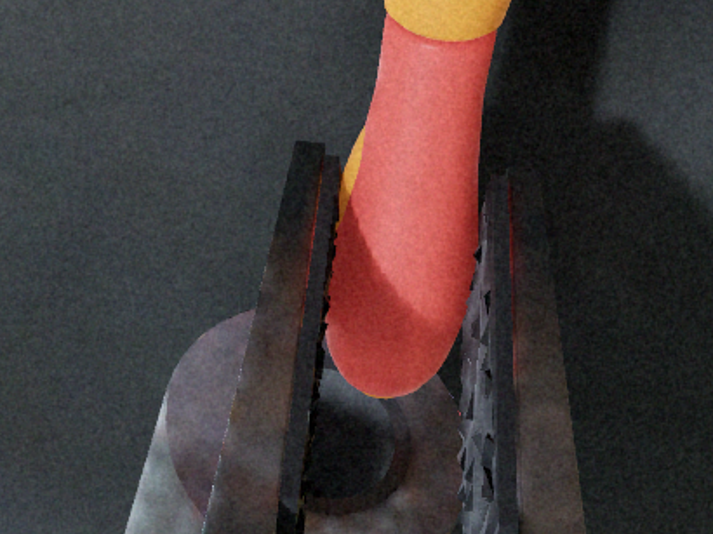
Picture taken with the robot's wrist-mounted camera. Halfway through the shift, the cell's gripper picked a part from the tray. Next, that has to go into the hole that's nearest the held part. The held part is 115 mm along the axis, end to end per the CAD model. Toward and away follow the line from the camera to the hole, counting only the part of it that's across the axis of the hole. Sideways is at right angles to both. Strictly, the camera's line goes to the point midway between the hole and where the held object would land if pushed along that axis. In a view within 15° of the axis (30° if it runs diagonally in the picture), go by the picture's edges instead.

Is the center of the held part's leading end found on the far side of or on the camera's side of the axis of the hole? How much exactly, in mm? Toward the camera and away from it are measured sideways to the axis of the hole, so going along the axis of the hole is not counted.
far side, 4.2 mm
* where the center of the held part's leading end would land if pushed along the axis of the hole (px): (357, 424)
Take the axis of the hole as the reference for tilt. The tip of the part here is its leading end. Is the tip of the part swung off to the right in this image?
Yes.
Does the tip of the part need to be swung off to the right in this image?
No.
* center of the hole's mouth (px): (322, 429)
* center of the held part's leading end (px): (379, 385)
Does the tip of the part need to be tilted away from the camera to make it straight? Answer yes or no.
yes
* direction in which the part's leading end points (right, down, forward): [-0.08, 0.78, 0.62]
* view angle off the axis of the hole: 35 degrees
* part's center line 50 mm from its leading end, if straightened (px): (503, 158)
